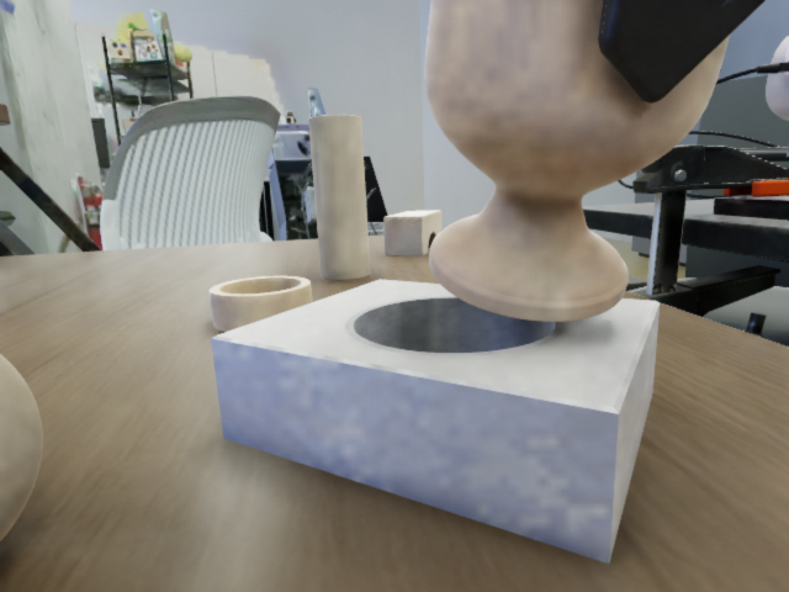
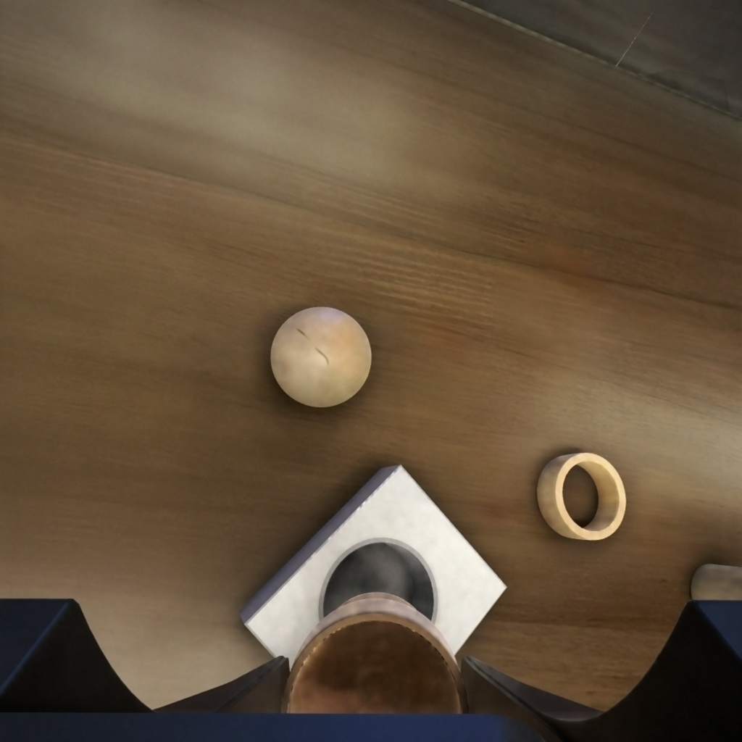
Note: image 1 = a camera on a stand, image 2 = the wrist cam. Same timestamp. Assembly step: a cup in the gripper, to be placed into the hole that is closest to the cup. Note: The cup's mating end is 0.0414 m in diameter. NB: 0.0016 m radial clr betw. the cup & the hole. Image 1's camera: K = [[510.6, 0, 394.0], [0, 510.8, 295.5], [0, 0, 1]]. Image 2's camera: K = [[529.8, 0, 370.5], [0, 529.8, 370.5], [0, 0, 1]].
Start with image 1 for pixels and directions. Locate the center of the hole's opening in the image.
(451, 320)
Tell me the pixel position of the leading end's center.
(523, 269)
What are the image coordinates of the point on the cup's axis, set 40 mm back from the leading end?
(560, 69)
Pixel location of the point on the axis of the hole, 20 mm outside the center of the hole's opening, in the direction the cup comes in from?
(450, 231)
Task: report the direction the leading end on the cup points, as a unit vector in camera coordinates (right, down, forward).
[-0.03, 0.85, 0.52]
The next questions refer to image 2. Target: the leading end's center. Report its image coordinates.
(375, 655)
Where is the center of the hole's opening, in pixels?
(380, 603)
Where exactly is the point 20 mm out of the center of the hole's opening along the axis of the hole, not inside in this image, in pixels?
(399, 613)
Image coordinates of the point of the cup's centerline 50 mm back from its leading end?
(374, 705)
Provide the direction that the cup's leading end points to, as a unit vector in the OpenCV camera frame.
[0.01, 0.26, 0.97]
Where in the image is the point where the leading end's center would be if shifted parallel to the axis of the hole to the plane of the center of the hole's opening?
(366, 647)
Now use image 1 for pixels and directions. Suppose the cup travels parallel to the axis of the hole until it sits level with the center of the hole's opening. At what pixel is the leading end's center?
(522, 319)
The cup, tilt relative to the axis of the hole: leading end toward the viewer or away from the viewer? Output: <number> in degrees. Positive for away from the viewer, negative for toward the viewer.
18
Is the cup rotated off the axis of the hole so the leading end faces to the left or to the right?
left
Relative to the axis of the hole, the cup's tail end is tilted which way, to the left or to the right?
right
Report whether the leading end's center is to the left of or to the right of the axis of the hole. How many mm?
right, 16 mm
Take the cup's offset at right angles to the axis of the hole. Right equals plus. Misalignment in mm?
16 mm
